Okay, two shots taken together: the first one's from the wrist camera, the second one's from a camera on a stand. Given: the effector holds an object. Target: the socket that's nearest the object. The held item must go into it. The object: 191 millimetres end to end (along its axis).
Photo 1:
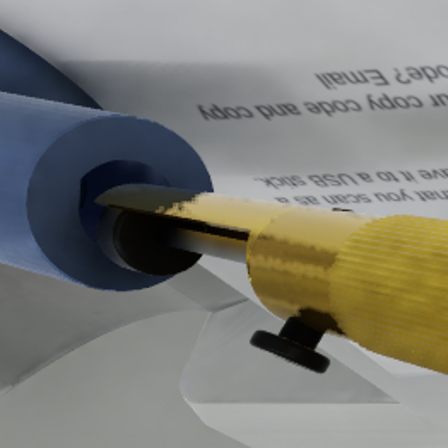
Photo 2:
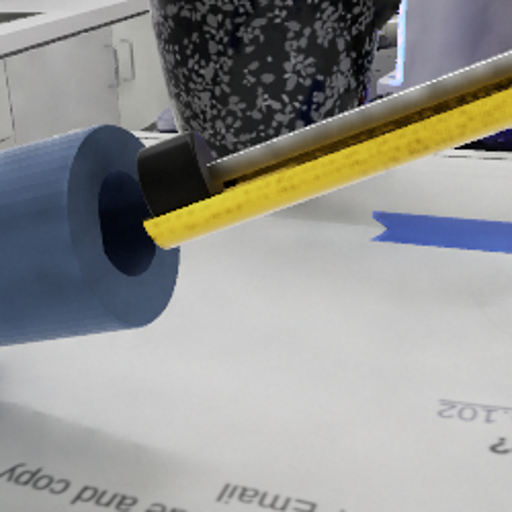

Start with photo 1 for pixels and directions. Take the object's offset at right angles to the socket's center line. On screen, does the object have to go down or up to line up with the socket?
Up
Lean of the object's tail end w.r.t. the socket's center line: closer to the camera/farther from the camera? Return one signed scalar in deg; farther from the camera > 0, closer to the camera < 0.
-16
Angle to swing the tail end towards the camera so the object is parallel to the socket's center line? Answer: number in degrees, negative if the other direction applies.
-16
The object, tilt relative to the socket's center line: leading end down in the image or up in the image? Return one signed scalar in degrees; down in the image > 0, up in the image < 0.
1
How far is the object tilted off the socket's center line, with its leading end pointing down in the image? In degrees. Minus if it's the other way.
1
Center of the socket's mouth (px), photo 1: (129, 205)
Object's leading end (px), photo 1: (144, 226)
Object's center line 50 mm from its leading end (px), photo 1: (258, 250)
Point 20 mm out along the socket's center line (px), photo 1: (198, 221)
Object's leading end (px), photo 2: (151, 202)
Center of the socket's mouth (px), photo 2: (129, 224)
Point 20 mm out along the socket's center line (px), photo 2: (231, 203)
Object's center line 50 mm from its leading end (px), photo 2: (439, 95)
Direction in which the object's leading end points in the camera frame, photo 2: [-0.92, 0.34, 0.21]
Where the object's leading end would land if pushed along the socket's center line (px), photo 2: (120, 208)
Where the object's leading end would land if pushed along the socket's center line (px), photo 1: (123, 221)
